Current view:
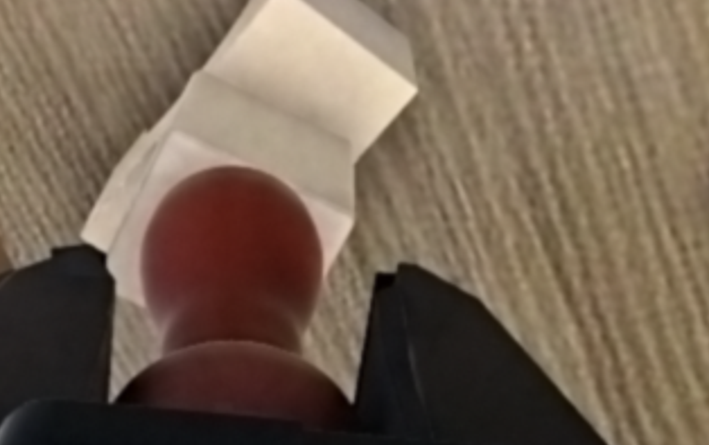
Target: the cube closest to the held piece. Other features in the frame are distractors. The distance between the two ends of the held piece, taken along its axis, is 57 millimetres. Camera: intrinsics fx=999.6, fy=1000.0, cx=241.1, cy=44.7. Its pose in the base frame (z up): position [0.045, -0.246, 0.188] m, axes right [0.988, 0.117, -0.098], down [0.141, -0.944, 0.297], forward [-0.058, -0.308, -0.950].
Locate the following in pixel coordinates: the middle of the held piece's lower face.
(231, 239)
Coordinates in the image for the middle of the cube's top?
(223, 255)
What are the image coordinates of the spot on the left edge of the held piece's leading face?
(148, 224)
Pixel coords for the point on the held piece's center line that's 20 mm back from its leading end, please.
(231, 320)
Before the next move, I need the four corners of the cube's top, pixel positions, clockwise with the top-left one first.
(169, 128), (362, 222), (273, 373), (90, 286)
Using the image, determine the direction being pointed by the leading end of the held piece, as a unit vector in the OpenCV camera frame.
[-0.01, -0.31, 0.95]
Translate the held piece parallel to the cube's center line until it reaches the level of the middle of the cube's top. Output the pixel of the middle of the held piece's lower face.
(233, 229)
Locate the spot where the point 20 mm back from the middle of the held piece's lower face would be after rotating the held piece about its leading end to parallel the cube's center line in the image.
(213, 318)
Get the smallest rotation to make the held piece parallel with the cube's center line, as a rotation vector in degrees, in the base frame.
[0, -6, 0]
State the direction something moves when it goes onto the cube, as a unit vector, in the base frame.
[0.00, 0.00, -1.00]
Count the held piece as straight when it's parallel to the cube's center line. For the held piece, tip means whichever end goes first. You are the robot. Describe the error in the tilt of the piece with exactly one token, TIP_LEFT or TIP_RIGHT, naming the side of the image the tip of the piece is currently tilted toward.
TIP_LEFT
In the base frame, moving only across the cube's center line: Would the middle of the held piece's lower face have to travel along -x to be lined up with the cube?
yes
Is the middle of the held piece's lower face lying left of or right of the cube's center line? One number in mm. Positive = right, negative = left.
0.6
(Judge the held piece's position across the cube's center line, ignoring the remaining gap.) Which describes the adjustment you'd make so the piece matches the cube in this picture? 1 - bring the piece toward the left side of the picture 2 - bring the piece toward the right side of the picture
1
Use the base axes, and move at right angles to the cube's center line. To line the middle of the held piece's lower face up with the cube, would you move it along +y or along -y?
-y
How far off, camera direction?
4.5 mm too close to the camera.
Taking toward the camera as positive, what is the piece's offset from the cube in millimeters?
4.5 mm
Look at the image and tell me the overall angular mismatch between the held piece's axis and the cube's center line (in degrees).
6
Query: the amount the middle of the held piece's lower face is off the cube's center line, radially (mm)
4.6
